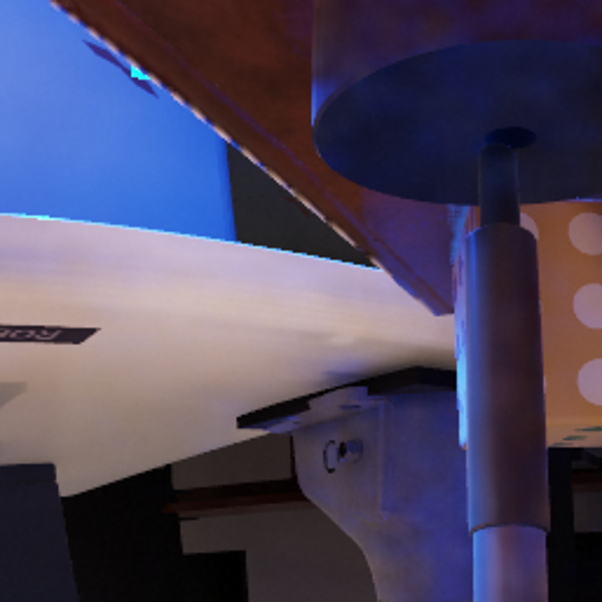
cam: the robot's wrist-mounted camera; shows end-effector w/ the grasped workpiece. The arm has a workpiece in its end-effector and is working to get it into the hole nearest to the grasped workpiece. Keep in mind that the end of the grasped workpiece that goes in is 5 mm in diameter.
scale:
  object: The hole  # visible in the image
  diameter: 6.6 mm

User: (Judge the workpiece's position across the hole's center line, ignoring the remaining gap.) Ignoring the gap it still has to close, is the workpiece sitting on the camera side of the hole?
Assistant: No
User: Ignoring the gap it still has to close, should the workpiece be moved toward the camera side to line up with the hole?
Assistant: Yes
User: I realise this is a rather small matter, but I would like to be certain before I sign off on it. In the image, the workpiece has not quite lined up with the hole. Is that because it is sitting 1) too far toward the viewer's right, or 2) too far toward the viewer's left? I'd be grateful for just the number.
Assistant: 2
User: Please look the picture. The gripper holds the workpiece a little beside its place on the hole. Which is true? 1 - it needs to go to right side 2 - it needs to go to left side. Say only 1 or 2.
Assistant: 1
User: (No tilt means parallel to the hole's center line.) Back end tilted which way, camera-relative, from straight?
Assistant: Toward the camera.
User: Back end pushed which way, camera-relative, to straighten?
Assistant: Away from the camera.
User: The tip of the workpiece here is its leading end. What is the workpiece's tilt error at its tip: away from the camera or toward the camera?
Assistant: The tip is off by 14° away from the camera.
